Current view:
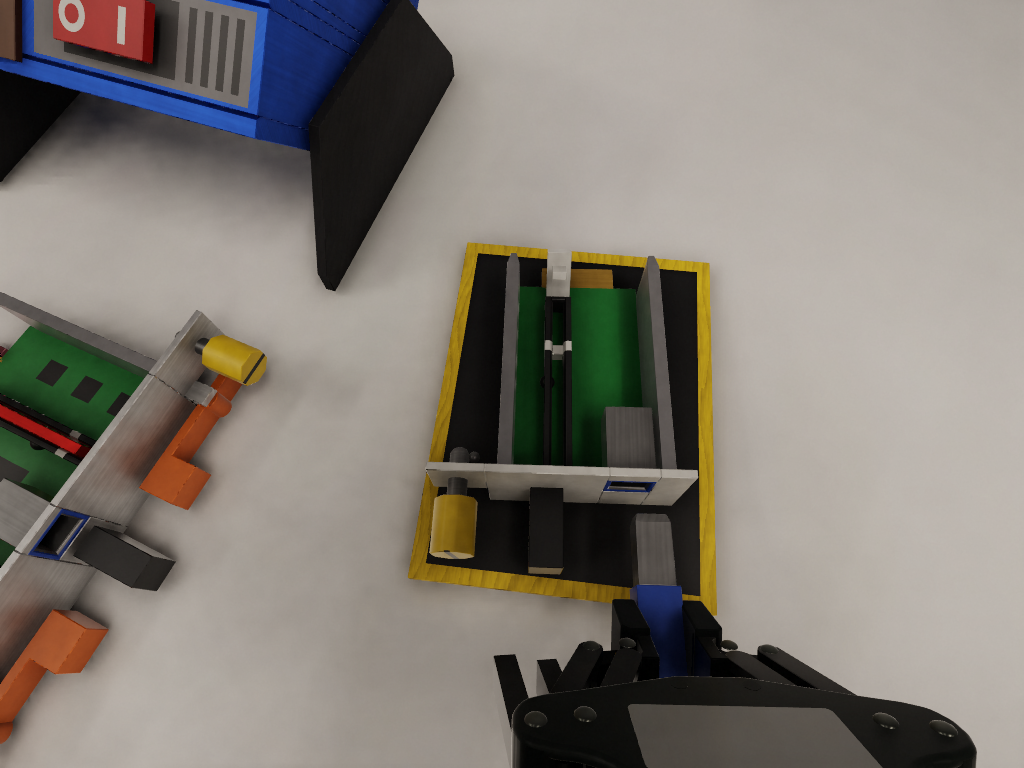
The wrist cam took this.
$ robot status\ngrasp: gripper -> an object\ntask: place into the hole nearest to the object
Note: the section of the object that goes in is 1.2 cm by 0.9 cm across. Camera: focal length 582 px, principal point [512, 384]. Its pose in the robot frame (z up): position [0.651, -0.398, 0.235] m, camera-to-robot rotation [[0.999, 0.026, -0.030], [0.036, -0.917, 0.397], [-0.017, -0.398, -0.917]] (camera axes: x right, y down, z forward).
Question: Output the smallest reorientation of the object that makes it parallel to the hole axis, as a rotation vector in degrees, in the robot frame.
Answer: [1, 0, -1]
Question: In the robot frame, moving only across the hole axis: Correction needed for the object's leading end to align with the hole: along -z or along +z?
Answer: -z
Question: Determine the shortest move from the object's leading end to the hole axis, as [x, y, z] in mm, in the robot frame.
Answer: [-5.4, -0.2, -4.4]
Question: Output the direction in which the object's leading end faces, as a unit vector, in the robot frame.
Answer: [-0.01, 1.00, -0.04]
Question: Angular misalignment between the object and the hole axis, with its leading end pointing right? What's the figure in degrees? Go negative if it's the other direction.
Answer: -1
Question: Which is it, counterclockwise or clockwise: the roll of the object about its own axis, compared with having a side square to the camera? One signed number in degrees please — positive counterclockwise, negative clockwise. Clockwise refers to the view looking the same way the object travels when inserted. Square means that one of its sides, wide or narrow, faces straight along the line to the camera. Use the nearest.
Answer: -13
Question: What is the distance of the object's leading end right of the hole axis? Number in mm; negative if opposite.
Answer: +6.2
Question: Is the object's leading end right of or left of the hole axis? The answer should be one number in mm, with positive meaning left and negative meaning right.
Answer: -6.2
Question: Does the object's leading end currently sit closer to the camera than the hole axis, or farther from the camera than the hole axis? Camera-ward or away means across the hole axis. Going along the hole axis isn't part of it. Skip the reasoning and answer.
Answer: closer
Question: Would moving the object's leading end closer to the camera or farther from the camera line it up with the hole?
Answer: farther
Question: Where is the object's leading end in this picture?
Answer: [649, 515]
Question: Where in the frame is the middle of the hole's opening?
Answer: [629, 486]
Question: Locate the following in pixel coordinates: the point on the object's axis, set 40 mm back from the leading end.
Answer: [659, 645]
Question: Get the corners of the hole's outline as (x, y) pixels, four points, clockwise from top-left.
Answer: [612, 482], [651, 483], [645, 491], [608, 490]
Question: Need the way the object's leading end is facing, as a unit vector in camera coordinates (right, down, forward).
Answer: [0.03, -0.90, 0.44]
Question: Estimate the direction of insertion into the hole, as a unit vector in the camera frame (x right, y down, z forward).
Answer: [0.04, -0.90, 0.43]
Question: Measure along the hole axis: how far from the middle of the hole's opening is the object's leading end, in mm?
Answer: 11.1 mm
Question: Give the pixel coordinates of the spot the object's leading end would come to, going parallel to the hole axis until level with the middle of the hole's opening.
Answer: [647, 483]
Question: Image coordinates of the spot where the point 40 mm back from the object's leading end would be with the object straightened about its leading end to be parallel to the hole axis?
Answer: [657, 645]
